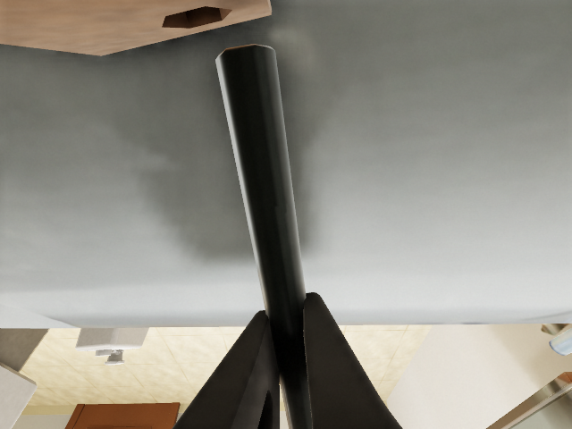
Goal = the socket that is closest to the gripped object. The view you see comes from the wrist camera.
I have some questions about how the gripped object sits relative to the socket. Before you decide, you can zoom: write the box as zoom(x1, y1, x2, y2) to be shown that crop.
zoom(60, 0, 330, 270)
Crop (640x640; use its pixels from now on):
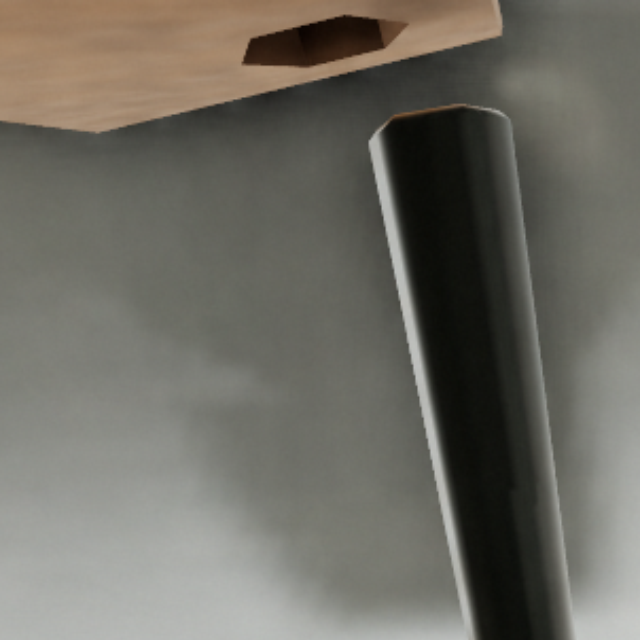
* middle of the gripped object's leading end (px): [437, 119]
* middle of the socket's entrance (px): [324, 44]
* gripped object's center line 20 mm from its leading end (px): [487, 430]
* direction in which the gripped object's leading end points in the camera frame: [-0.13, -0.92, -0.37]
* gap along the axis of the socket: 5.7 mm
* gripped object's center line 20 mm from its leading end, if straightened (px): [505, 421]
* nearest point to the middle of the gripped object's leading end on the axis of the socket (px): [352, 144]
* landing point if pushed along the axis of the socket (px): [412, 8]
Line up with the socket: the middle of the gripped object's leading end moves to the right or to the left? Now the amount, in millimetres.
5.7 mm left
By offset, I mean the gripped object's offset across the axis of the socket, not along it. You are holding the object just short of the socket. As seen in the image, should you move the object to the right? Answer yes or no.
No
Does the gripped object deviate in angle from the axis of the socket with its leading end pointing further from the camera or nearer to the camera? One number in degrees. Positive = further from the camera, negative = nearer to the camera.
4
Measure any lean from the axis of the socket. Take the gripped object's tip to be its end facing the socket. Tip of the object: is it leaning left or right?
Right.
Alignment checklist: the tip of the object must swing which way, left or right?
left
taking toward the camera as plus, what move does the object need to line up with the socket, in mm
-4.2 mm
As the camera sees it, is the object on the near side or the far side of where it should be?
the near side
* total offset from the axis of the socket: 7.1 mm
